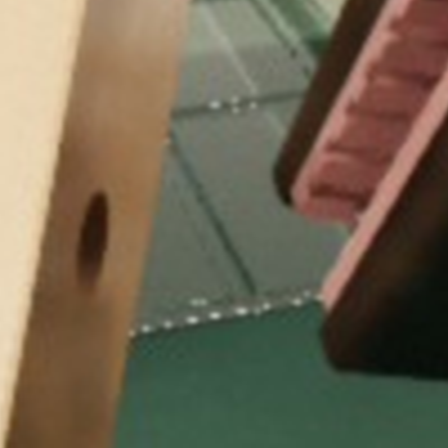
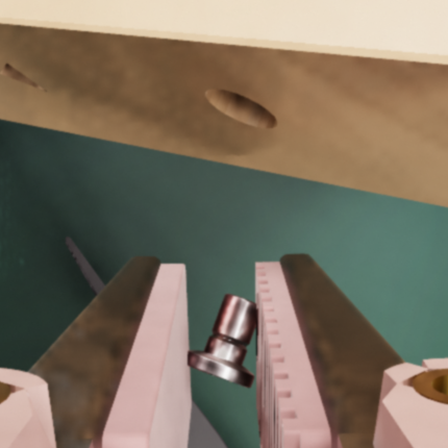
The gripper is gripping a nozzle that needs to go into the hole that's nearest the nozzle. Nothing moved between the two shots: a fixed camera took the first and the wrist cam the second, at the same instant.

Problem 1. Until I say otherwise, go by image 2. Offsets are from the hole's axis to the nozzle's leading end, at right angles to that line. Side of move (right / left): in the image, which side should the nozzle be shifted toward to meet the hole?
Left

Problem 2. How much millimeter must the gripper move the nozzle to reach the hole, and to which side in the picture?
8.8 mm to the left

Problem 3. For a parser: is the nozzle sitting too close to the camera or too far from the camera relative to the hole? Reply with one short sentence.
It is too far from the camera.
